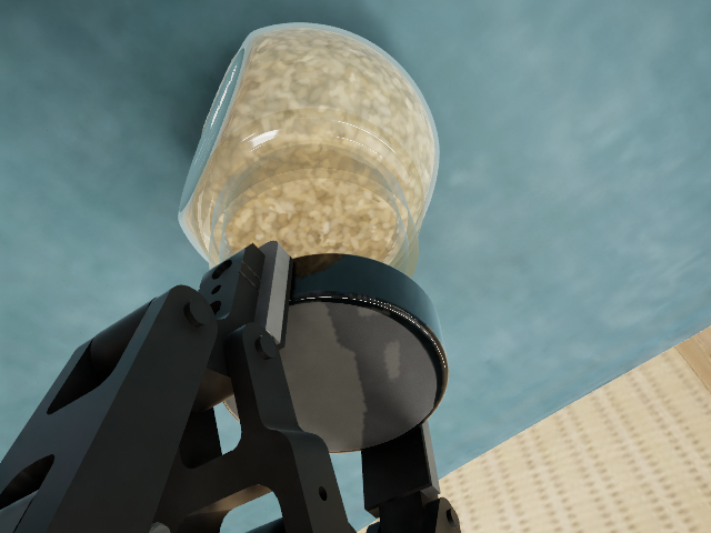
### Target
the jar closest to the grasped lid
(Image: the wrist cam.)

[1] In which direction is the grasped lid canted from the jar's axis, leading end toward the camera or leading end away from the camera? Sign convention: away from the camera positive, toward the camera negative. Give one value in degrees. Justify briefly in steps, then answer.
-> If it were straight, the grasped lid would be seen about 46° from end-on
It's seen about 44° from end-on
Its rear end leans 46 - 44 = 2° toward the camera, so its leading end points away from the camera
So: 2
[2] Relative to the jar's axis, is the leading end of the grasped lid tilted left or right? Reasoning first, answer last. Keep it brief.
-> Leading end at [333, 338]
10 mm back along its center line: [332, 362]
If it were straight, that would be at [336, 363]
The difference has a component of 3.7 px left
At about 3.38 px/mm, that's 3.7 / 3.38 = 1.1 mm
Its rear end leans asin(1.1 / 10) = 6° that way, so its leading end points right
So: right
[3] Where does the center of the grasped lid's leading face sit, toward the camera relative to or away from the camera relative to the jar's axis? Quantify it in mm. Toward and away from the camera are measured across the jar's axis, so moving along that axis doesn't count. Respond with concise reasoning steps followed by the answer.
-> Leading end at [333, 338], jar at [316, 261]
Gap along the axis ≈ 7.5 mm
Pushed straight on, it lands at [331, 322]
Its miss has a component of 61.4 px away from the camera
Scale that way ≈ 2.46 px/mm
Offset = 61.4 / 2.46 = 25.0 mm
So: away, 25.0 mm
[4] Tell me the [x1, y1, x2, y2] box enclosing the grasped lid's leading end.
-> [225, 252, 440, 407]
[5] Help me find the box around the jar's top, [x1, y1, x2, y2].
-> [209, 169, 417, 335]
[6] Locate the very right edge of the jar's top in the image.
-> [420, 249]
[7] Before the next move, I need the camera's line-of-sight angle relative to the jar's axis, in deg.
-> 38°
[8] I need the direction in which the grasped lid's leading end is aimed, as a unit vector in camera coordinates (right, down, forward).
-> [-0.01, -0.60, 0.80]
